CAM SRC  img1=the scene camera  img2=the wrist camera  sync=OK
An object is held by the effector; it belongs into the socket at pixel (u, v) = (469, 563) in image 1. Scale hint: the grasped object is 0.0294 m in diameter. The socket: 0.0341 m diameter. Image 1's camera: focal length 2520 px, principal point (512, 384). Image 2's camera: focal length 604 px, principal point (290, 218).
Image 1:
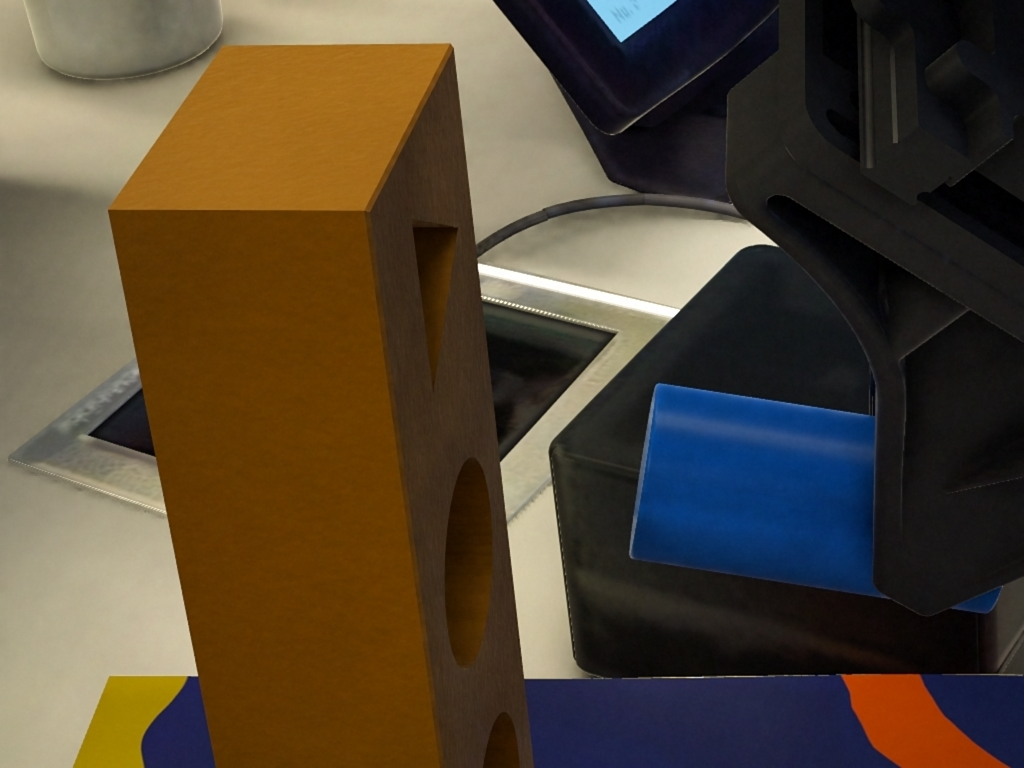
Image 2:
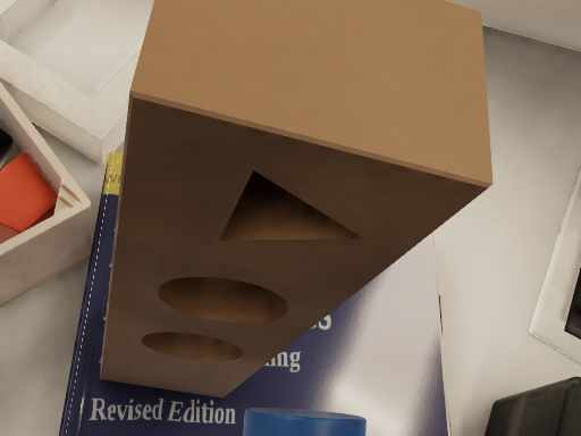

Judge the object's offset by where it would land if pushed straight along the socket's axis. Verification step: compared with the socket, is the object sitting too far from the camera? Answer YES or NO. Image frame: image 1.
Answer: YES

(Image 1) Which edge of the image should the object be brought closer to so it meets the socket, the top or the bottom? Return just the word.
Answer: bottom

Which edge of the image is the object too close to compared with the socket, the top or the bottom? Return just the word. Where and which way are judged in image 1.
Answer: top

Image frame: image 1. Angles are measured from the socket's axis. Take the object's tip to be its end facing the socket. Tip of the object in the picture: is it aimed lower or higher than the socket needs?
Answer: higher

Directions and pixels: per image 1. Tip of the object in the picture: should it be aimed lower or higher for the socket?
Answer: lower

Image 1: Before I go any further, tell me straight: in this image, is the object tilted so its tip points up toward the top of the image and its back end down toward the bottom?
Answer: Yes

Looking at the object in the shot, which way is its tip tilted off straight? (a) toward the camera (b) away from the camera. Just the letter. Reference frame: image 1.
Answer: a

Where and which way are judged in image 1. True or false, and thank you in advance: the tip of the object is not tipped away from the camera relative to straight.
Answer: True

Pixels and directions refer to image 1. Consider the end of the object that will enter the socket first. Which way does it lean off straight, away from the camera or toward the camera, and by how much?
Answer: Toward the camera, 11°
